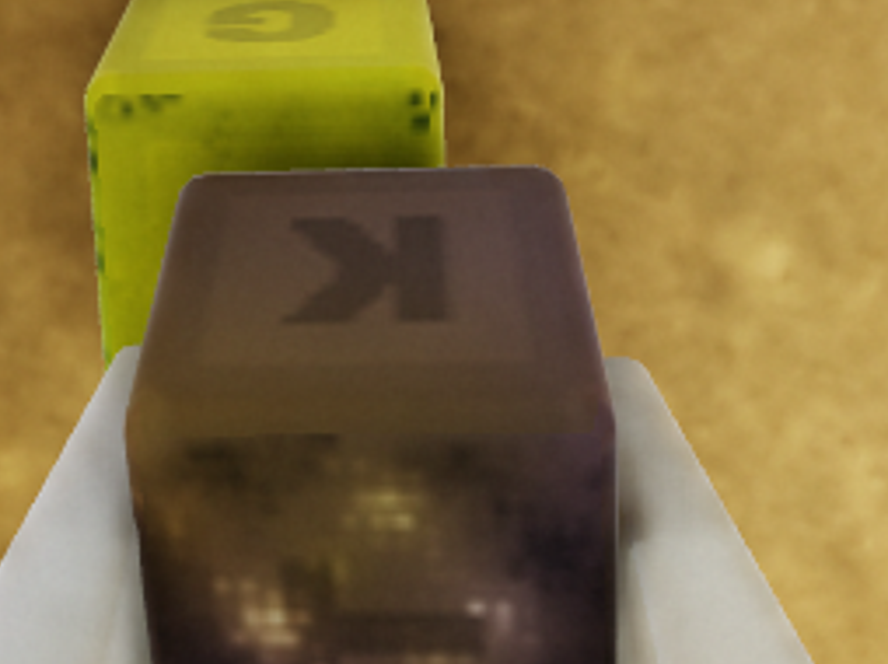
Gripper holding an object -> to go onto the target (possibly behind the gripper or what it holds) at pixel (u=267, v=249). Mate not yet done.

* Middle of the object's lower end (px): (377, 321)
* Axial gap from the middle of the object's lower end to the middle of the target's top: 4.7 mm
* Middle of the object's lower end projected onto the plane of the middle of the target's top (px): (376, 298)
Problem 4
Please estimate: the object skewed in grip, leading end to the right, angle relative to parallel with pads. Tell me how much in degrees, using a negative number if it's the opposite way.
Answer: 0
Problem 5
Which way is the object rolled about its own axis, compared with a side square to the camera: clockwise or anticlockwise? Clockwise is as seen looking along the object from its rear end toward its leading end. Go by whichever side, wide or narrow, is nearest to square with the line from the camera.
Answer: Anticlockwise
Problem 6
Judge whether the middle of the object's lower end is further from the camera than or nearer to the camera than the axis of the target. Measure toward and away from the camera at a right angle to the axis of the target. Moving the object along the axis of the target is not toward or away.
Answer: Further
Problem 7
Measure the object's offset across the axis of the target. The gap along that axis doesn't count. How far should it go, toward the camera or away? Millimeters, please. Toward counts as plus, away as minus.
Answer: +4.7 mm
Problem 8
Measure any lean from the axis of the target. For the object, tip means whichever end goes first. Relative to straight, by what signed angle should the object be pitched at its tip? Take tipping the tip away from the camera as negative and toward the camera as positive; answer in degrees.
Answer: -8°
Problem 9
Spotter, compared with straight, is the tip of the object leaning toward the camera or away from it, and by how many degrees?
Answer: Toward the camera, 8°
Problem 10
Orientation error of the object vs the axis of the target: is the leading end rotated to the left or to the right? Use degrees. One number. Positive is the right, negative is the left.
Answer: 1
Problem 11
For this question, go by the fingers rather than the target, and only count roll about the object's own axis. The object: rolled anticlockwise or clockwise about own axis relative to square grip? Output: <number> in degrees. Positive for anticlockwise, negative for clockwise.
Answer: 3
